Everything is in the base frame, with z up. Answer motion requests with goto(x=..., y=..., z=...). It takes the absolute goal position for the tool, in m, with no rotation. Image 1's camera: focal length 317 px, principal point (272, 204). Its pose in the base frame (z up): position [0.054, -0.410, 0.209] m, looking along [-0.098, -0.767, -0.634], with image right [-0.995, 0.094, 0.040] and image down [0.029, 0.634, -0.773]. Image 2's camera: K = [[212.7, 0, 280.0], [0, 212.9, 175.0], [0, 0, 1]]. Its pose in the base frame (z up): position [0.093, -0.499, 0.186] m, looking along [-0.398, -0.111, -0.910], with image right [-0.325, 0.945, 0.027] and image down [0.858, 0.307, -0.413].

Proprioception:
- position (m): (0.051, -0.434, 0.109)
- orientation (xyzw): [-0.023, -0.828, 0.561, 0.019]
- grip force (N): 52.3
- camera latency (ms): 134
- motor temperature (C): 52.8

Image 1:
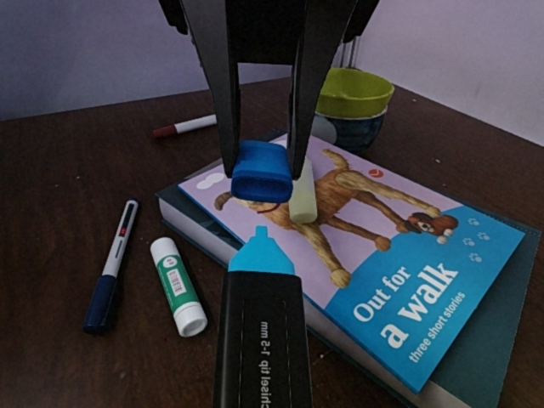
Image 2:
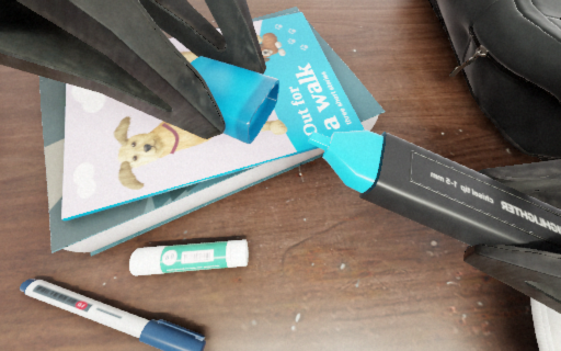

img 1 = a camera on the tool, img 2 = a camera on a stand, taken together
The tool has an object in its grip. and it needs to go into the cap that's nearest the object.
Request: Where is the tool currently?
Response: (0.051, -0.434, 0.109)
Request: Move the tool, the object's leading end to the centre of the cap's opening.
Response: goto(x=0.050, y=-0.452, z=0.114)
